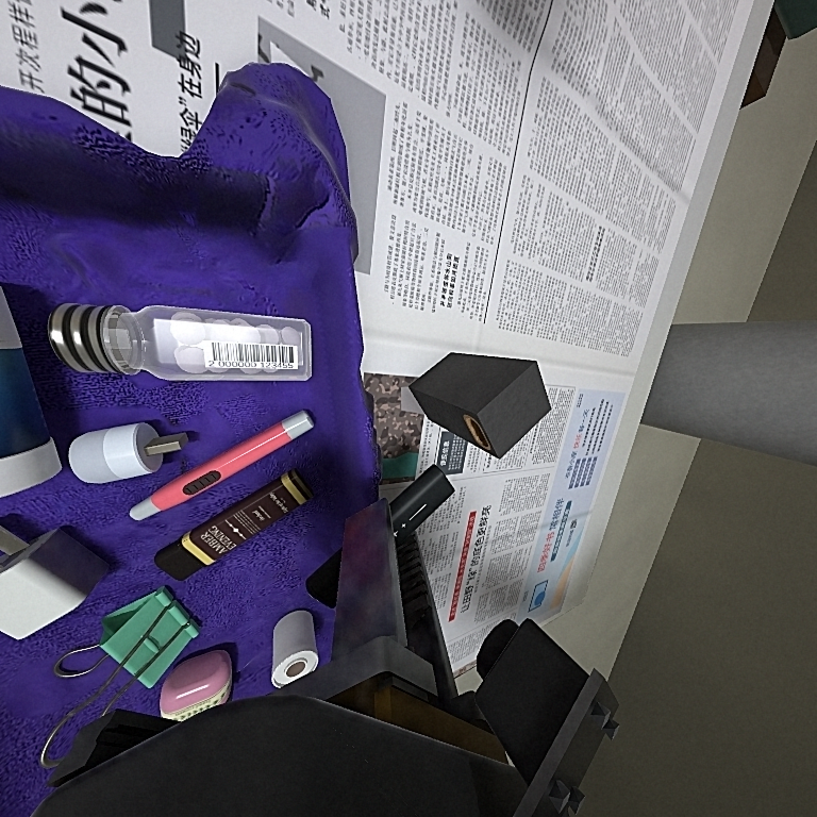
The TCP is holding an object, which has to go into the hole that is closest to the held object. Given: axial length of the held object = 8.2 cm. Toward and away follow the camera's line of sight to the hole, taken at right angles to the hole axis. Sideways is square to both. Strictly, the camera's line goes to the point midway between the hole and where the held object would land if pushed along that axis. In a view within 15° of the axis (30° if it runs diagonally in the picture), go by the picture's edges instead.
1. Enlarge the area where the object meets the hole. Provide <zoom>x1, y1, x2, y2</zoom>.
<zoom>370, 360, 560, 550</zoom>
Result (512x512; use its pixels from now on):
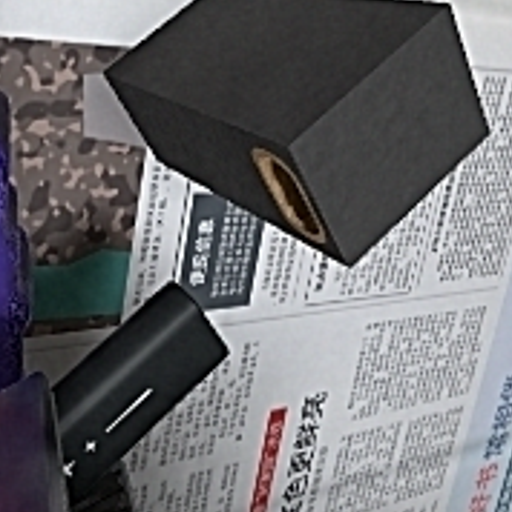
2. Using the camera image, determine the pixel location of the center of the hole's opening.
(288, 196)
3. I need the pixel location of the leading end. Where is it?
(201, 316)
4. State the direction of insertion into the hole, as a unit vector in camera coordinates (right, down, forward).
[0.76, -0.62, 0.21]
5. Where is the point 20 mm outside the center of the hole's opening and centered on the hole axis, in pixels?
(219, 259)
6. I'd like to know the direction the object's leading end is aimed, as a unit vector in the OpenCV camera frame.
[0.75, -0.62, 0.20]
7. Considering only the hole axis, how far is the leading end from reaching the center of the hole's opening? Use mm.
30 mm
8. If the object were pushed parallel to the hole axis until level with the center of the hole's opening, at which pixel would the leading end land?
(305, 219)
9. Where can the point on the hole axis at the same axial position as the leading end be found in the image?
(182, 292)
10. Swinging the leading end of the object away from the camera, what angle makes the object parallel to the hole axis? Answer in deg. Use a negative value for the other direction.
0.3
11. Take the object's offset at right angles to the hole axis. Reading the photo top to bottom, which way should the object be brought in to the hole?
Toward the top
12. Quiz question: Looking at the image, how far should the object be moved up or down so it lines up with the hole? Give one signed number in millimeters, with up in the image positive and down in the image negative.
+6 mm
